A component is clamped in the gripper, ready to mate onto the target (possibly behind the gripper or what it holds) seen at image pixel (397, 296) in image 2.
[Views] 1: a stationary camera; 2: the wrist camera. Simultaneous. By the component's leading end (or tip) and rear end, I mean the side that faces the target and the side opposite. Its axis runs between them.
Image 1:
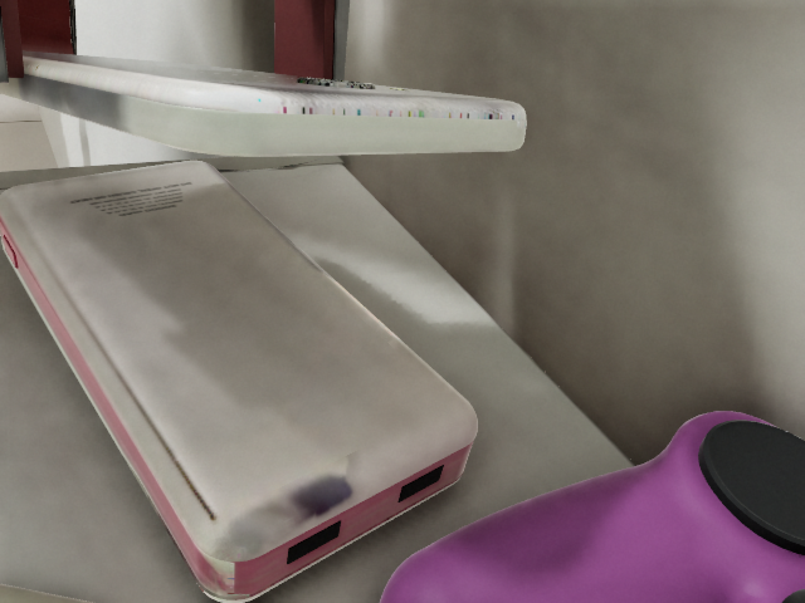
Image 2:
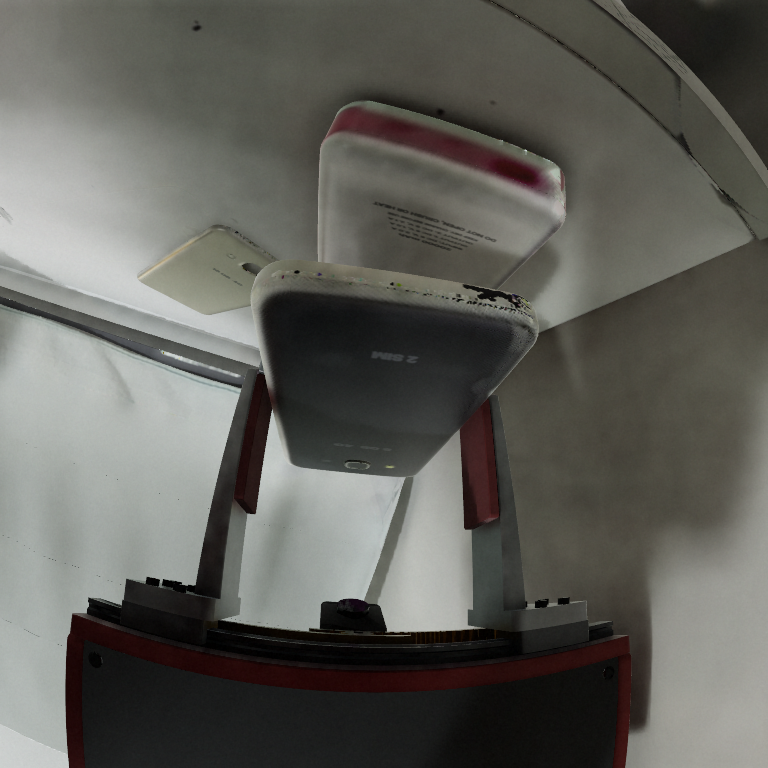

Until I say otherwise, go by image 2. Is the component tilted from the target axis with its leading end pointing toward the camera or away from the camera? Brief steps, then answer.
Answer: If it were straight, the component would be seen about 80° from end-on
It's seen about 65° from end-on
Its rear end leans 80 - 65 = 15° toward the camera, so its leading end points away from the camera
=> away
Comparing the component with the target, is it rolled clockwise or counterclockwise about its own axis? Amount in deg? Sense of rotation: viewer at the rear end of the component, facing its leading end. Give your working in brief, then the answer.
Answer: Across its leading end, its midline runs from (274, 394) to (458, 414)
Matched to the target, that would run from (274, 392) to (457, 415)
So it's rolled about 2° counterclockwise
=> counterclockwise, 2°
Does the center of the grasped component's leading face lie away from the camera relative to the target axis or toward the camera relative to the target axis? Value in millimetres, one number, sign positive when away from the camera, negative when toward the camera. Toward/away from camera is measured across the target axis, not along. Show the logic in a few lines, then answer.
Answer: Image 2: leading end at (368, 404), target at (397, 296)
Image 1: leading end at (197, 109), target at (210, 284)
Let g be the gap along the axis, d the offset away from image 2's camera, and s the offset to the right in image 2
s ≈ -1.3 mm
In image 2 it looks 42.2 mm out along the axis: 0.9 g + 0.44 d = 42.2
In image 1 it looks 40.6 mm out along the axis: 0.81 g - 0.5 d + 0.3 s = 40.6
Solving: g = 48.5 mm, d = -3.4 mm
=> -3.4
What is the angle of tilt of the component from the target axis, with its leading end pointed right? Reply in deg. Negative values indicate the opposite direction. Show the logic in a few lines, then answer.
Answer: Leading end at (368, 404)
10 mm back along its center line: (366, 429)
If it were straight, that would be at (362, 430)
The difference has a component of 4.0 px right
At about 2.68 px/mm, that's 4.0 / 2.68 = 1.5 mm
Its rear end leans asin(1.5 / 10) = 9° that way, so its leading end points left
=> -9
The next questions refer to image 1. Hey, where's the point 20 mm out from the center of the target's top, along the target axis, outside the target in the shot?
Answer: (210, 221)
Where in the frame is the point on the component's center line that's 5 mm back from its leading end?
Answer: (197, 87)
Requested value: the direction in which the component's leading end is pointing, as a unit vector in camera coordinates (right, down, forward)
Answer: [-0.08, 0.94, 0.33]
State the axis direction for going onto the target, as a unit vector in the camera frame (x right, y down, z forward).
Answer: [-0.17, 0.79, 0.58]
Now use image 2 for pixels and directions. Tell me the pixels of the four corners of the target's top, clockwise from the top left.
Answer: (327, 152), (560, 227), (426, 360), (320, 332)
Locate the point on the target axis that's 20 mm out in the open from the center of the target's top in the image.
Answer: (387, 339)
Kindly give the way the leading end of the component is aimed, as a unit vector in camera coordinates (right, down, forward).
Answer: [0.04, -0.88, 0.48]
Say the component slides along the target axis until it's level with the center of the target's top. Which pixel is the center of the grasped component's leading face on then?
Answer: (395, 292)
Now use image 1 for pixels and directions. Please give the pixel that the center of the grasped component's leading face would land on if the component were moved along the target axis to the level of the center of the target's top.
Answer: (200, 279)
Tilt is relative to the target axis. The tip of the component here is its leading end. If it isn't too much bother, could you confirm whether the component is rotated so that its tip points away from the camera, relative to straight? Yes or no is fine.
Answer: No
